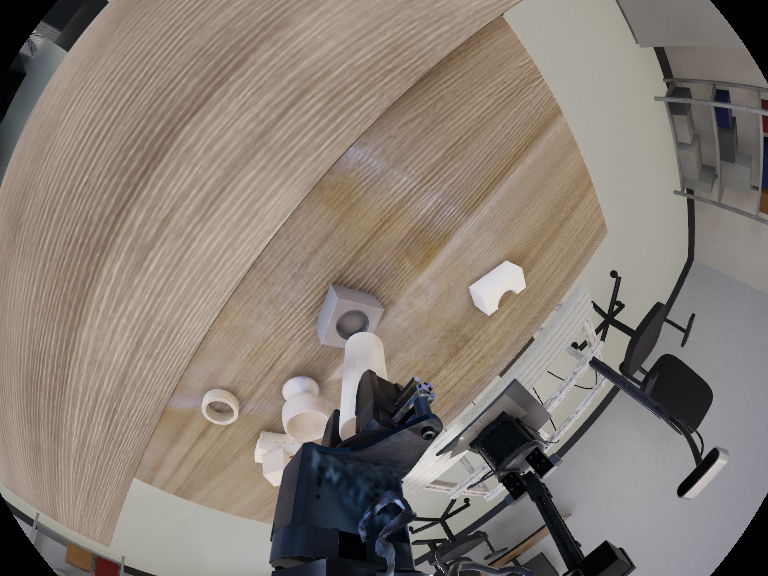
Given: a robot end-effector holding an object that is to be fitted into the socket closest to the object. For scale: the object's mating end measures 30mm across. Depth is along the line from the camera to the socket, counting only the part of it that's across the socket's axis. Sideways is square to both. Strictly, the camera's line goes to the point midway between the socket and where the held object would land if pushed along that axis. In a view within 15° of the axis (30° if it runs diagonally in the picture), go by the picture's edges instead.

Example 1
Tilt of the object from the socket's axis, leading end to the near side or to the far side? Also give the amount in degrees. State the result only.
Far side, 9°

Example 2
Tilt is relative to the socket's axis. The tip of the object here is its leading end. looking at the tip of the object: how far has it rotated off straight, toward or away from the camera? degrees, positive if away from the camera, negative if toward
+9°

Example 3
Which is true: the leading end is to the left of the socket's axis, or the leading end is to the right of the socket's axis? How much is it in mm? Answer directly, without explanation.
0 mm

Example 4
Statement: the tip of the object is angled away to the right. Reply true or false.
true

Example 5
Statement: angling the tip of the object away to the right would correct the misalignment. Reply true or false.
false
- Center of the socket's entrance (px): [352, 325]
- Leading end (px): [364, 348]
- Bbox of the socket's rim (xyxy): [335, 310, 369, 340]
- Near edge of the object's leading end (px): [356, 333]
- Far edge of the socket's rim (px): [359, 338]
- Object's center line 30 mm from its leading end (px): [364, 369]
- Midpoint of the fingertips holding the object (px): [363, 400]
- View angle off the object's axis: 31°
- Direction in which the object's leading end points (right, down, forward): [-0.07, -0.33, 0.94]
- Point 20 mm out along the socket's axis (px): [358, 336]
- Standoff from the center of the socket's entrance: 38 mm
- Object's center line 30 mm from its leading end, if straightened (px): [376, 370]
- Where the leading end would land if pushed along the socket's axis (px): [352, 325]
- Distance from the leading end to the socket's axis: 0 mm
